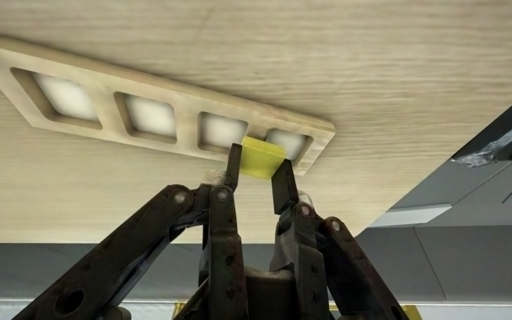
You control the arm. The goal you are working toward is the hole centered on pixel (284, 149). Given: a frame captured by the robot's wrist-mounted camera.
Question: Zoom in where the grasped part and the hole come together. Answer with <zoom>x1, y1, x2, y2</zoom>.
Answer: <zoom>160, 40, 340, 220</zoom>
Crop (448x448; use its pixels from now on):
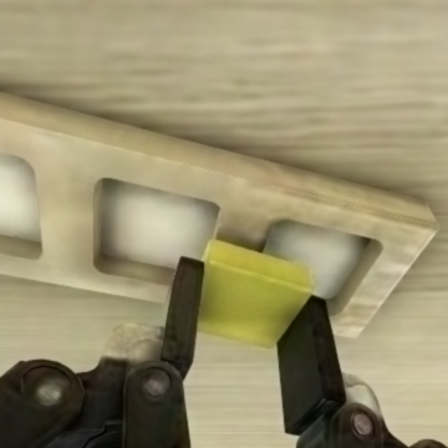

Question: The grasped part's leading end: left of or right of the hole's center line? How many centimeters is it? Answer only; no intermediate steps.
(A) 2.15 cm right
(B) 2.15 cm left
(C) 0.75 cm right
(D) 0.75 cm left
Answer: B

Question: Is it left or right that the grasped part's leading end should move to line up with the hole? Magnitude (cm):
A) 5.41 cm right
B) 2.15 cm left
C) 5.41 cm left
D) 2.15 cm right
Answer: D

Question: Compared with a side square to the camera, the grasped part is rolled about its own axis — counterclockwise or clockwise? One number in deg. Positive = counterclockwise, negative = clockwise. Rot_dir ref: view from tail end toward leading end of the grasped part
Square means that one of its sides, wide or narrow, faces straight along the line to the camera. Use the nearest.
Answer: -22

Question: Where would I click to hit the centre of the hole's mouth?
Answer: (310, 273)

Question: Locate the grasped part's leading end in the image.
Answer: (243, 285)

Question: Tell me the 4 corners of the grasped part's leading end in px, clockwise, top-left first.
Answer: (210, 235), (310, 266), (270, 325), (182, 303)

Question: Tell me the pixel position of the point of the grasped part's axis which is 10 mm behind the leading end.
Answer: (244, 309)

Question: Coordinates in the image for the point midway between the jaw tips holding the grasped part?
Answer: (243, 295)

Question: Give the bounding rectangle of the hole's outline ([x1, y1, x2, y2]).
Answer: [243, 216, 388, 318]

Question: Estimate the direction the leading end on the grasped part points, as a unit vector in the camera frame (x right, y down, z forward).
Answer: [0.01, -0.72, 0.70]

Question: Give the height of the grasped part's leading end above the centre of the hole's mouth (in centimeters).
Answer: 0.58

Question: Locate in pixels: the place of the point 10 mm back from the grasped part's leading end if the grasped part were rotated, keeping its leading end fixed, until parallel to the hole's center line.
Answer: (244, 309)

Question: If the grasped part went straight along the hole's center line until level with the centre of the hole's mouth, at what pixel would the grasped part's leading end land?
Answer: (243, 273)
